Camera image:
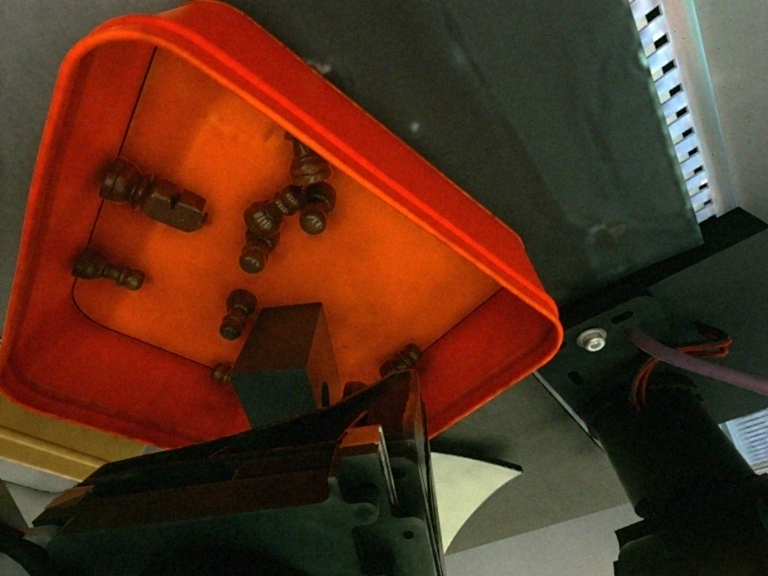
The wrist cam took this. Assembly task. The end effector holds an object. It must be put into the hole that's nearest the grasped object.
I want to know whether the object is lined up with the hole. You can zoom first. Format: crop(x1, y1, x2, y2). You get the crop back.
crop(290, 360, 390, 460)
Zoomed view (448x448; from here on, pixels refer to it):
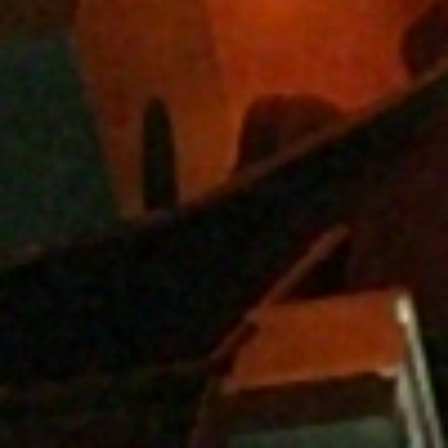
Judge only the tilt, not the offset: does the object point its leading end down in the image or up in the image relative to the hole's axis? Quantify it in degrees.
3 degrees up
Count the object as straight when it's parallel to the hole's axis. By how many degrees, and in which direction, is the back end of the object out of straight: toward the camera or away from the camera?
14°, toward the camera
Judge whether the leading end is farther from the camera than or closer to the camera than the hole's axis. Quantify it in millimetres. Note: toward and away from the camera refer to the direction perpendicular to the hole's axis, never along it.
Can't tell exactly from this view: probably between 2.0 mm closer and 8.0 mm farther. I'd look again from closer, or from another side.
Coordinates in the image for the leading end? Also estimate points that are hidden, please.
(264, 169)
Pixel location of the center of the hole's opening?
(160, 175)
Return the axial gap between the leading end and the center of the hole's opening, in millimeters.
12.1
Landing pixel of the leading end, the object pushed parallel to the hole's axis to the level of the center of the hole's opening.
(159, 179)
